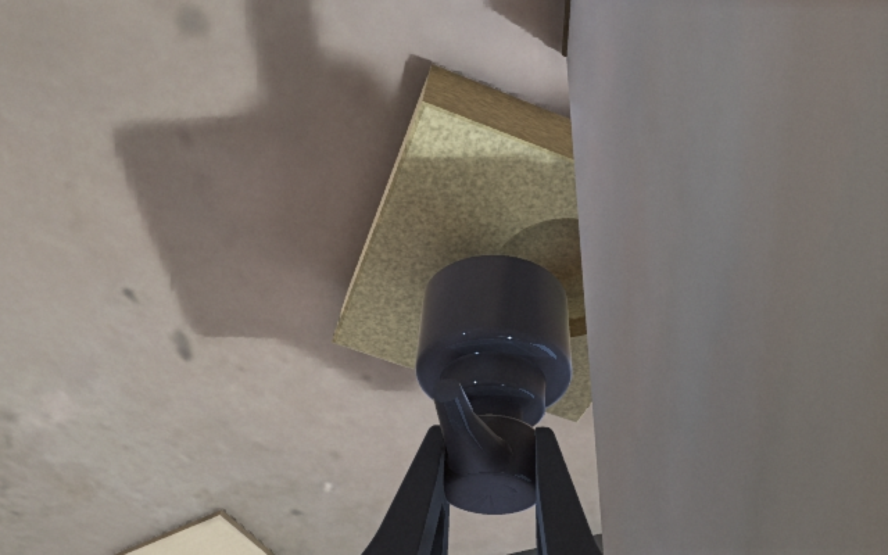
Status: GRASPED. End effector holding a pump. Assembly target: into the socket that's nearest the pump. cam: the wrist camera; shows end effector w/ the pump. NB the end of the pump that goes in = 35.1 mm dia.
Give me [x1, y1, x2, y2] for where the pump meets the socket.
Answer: [290, 125, 720, 555]
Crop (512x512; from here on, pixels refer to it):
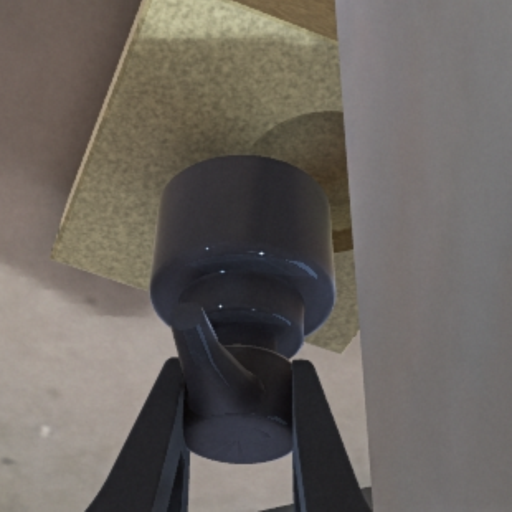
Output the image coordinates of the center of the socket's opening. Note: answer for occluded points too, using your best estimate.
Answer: [325, 186]
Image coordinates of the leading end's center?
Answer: [243, 213]
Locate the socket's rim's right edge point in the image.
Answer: [415, 182]
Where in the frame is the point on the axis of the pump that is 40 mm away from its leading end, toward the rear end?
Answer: [239, 391]
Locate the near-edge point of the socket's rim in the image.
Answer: [324, 110]
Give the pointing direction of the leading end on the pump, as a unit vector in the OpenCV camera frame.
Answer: [0.07, -0.74, 0.67]
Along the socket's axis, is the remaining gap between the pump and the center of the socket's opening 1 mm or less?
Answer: no
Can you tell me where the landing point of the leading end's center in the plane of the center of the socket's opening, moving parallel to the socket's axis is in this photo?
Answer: [244, 170]
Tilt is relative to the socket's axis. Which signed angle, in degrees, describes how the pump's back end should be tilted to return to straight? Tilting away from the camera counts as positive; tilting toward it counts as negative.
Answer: -12°
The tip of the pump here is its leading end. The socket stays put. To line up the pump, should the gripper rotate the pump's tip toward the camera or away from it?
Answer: Rotate the tip 12° away from the camera.
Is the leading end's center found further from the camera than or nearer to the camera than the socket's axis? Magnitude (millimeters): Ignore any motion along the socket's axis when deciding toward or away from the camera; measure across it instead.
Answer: nearer, 5.4 mm
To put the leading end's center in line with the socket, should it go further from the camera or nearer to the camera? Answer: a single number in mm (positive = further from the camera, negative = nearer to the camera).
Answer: 5.4
